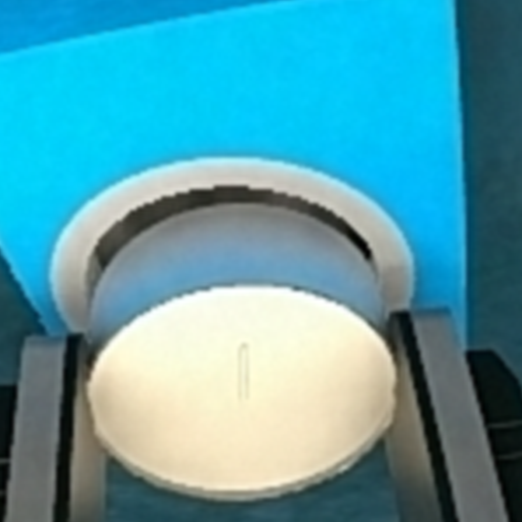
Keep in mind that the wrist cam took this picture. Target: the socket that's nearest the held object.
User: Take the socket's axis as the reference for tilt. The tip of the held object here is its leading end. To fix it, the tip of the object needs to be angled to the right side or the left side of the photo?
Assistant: It needs to be angled to the right side.

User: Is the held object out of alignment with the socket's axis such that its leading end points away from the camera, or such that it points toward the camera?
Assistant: Away

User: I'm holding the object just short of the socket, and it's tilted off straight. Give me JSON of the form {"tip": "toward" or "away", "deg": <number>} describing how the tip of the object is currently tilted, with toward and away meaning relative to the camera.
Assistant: {"tip": "away", "deg": 10}
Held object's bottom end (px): [236, 320]
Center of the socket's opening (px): [232, 294]
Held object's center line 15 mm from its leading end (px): [243, 404]
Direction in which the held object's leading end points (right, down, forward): [-0.02, -0.63, 0.77]
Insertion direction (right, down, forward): [0.03, -0.76, 0.65]
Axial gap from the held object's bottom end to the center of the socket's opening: 4.2 mm
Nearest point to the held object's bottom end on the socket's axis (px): [232, 319]
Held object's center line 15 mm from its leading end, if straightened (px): [235, 417]
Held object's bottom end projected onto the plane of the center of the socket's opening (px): [236, 295]
